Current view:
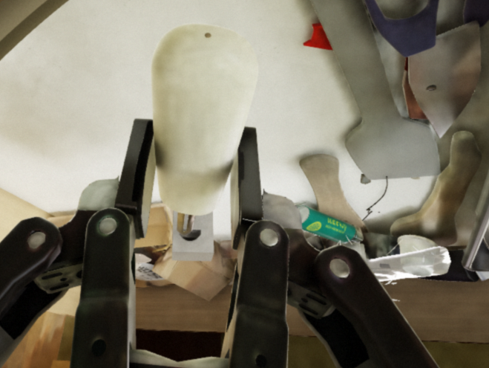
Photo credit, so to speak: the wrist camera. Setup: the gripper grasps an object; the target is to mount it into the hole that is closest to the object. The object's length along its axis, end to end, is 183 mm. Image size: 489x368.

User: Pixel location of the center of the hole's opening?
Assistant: (190, 235)

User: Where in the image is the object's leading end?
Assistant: (184, 234)

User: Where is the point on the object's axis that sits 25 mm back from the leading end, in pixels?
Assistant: (185, 223)

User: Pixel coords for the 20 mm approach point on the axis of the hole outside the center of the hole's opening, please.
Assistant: (191, 225)

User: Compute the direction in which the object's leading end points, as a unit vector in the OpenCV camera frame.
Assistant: [-0.04, 0.55, 0.84]

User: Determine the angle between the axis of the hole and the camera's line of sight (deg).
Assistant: 16°

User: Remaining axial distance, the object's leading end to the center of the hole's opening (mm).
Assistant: 9 mm

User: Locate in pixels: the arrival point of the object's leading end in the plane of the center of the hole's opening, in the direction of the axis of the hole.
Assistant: (183, 238)

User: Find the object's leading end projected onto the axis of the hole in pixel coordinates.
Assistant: (190, 231)

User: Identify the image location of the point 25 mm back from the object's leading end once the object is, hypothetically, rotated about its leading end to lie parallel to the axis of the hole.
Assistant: (185, 222)

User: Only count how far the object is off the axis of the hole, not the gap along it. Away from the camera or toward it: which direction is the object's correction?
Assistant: Away from the camera.

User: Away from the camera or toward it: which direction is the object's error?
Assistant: Toward the camera.

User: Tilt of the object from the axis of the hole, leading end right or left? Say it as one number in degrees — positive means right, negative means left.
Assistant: -1

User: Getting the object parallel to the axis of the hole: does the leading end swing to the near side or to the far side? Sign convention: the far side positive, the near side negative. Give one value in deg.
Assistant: -1

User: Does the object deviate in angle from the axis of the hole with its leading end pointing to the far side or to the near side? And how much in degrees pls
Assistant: far side, 1°
